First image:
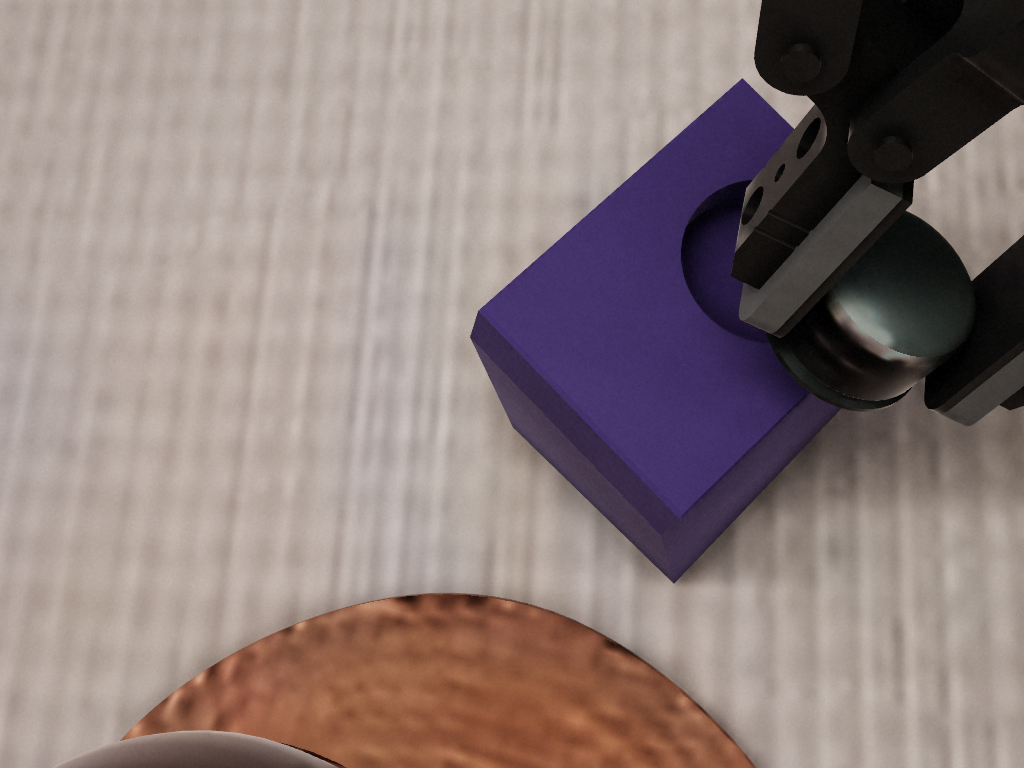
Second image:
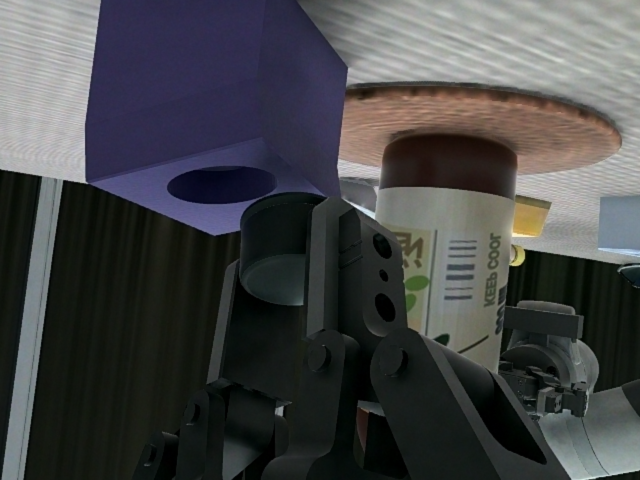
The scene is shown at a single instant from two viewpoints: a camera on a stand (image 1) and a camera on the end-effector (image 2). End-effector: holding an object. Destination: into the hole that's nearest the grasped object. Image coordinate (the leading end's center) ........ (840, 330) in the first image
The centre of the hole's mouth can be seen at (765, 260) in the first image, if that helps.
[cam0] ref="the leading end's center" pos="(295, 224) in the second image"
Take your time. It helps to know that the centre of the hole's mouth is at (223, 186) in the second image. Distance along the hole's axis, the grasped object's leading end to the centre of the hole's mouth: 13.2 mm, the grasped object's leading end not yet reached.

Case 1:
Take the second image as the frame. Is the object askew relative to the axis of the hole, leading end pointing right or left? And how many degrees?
6° right
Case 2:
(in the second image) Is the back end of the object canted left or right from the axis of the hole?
Left
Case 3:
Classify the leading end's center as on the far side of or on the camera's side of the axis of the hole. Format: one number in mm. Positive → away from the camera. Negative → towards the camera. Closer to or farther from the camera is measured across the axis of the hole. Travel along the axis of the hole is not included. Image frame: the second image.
-1.7
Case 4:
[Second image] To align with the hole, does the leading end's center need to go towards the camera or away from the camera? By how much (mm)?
1.7 mm away
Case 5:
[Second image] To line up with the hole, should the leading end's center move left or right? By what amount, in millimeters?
18.5 mm left
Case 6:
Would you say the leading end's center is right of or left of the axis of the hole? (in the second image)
Right
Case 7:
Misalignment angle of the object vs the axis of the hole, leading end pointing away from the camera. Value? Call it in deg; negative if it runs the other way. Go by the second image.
18
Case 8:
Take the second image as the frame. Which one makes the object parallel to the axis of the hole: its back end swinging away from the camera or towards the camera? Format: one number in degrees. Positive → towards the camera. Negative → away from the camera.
-18
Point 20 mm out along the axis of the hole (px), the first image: (799, 218)
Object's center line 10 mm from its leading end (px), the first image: (874, 301)
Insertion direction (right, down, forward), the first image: [-0.12, 0.26, 0.96]
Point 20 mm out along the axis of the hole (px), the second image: (228, 256)
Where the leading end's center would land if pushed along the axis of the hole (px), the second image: (290, 179)
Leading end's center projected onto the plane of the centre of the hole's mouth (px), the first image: (816, 352)
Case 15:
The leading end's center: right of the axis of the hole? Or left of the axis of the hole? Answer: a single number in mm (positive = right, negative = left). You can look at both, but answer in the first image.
8.3
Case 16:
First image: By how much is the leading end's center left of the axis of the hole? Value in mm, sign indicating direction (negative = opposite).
-8.3
